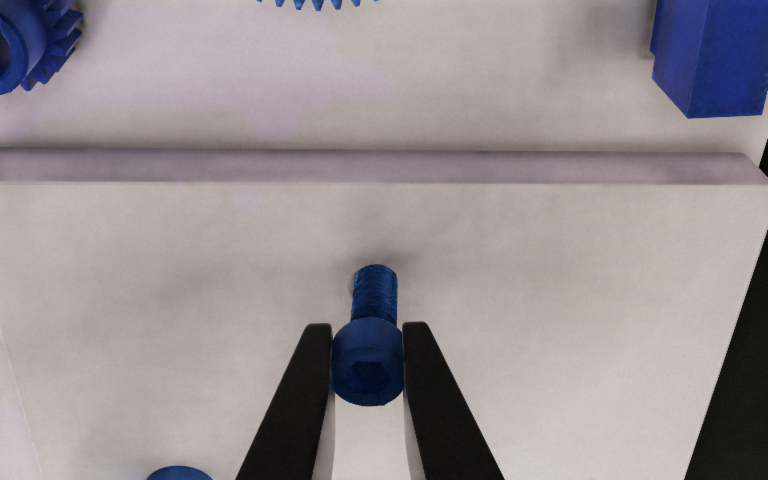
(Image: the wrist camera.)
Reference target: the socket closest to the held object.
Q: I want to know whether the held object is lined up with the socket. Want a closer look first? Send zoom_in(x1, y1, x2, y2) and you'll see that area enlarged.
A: zoom_in(260, 170, 460, 370)
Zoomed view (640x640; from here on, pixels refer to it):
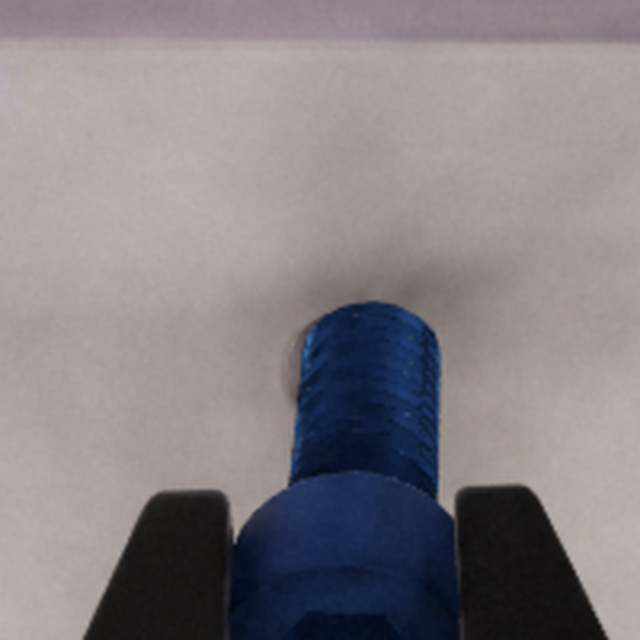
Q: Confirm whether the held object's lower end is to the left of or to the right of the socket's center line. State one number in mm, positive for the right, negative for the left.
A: 1
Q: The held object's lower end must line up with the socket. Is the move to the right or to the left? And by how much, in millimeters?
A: Left, 1 mm
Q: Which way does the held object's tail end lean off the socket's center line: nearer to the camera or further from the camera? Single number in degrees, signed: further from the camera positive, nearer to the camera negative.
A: -2
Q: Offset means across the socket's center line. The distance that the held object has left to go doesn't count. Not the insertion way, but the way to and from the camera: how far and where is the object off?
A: 4 mm too close to the camera
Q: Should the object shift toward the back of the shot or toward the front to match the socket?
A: Toward the back
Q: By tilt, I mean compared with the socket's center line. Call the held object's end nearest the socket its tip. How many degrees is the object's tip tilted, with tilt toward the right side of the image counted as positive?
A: 5°
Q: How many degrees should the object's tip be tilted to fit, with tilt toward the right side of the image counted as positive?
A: -5°
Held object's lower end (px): (372, 355)
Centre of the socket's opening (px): (360, 371)
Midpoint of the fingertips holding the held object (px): (324, 537)
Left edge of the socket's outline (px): (286, 375)
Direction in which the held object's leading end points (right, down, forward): [0.04, -0.51, 0.86]
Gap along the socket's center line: 4 mm
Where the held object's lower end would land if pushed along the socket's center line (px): (369, 312)
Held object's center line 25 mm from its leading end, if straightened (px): (390, 638)
